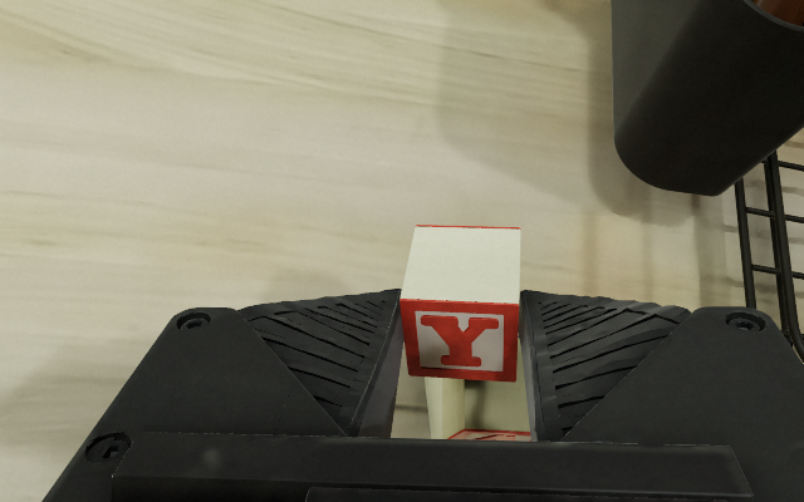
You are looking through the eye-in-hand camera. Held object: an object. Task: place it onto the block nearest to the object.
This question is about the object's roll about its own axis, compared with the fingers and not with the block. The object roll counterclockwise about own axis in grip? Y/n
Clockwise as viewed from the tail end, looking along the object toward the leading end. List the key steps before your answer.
Across its leading end, its midline runs from (415, 335) to (517, 340)
Square in the fingers, that would run from (415, 338) to (517, 337)
So it's rolled about 4° clockwise
Answer: no
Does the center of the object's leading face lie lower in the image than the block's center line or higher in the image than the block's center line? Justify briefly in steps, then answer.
Leading end at (465, 338), block at (510, 382)
Gap along the axis ≈ 13.0 mm
Pushed straight on, it lands at (454, 349)
Its miss has a component of 30.9 px toward the top of the picture
Scale that way ≈ 3.27 px/mm
Offset = 30.9 / 3.27 = 9.4 mm
Answer: higher
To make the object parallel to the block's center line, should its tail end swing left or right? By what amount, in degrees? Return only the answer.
right, 13°
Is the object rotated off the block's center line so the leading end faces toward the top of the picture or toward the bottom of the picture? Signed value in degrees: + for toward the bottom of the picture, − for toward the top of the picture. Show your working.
Leading end at (465, 338)
20 mm back along its center line: (464, 287)
If it were straight, that would be at (485, 317)
The difference has a component of 32.6 px toward the top of the picture
At about 3.61 px/mm, that's 32.6 / 3.61 = 9.0 mm
Its tail end leans asin(9.0 / 20) = 27° that way, so its leading end points toward the bottom of the picture
Answer: +27
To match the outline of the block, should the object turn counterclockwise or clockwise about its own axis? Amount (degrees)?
counterclockwise, 8°
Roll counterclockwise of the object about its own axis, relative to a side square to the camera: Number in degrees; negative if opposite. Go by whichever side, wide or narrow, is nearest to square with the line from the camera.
-6
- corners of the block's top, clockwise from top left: (462, 330), (554, 337), (560, 436), (463, 431)
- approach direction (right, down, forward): [-0.17, 0.38, 0.91]
